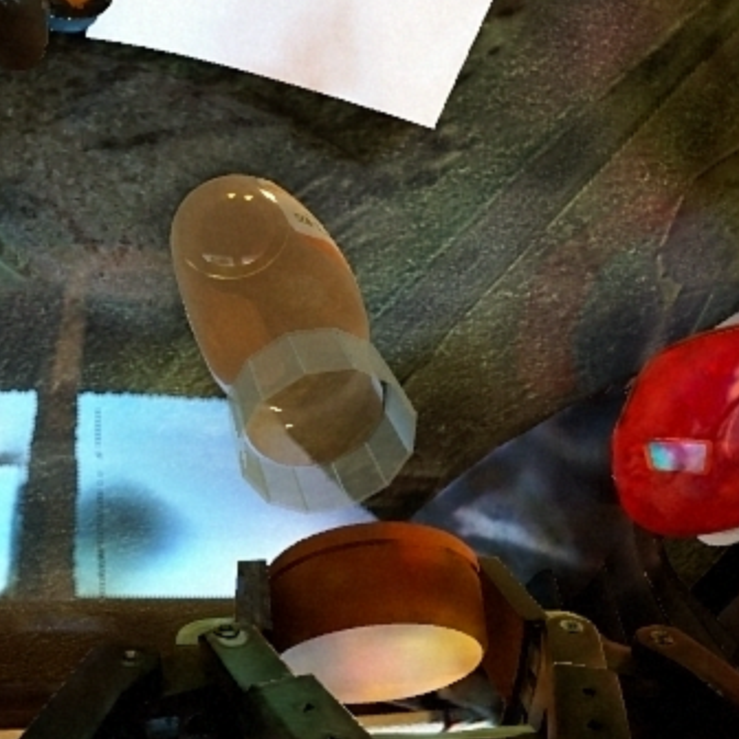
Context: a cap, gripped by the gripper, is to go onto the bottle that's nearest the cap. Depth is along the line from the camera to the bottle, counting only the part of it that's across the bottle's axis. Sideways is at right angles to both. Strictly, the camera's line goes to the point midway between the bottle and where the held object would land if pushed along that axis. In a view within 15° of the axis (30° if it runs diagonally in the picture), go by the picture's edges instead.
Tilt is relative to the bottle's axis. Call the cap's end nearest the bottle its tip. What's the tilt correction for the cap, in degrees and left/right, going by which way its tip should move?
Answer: 13° left

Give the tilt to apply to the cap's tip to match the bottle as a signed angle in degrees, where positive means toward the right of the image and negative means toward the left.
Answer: -13°

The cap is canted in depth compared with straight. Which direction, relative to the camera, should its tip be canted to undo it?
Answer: Away from the camera

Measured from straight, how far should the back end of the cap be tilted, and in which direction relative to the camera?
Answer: 8°, toward the camera

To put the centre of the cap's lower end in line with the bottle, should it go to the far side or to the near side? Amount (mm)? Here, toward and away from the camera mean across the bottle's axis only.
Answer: near side, 20 mm

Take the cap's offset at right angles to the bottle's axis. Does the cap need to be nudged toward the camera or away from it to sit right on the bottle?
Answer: Toward it

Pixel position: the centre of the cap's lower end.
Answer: (369, 579)

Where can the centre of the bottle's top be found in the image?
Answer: (329, 444)

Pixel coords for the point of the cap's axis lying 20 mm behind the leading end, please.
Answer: (377, 654)

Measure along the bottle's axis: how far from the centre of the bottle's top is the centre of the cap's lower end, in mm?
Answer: 30 mm

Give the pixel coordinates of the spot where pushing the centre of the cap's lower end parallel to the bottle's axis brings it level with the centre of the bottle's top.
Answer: (338, 501)
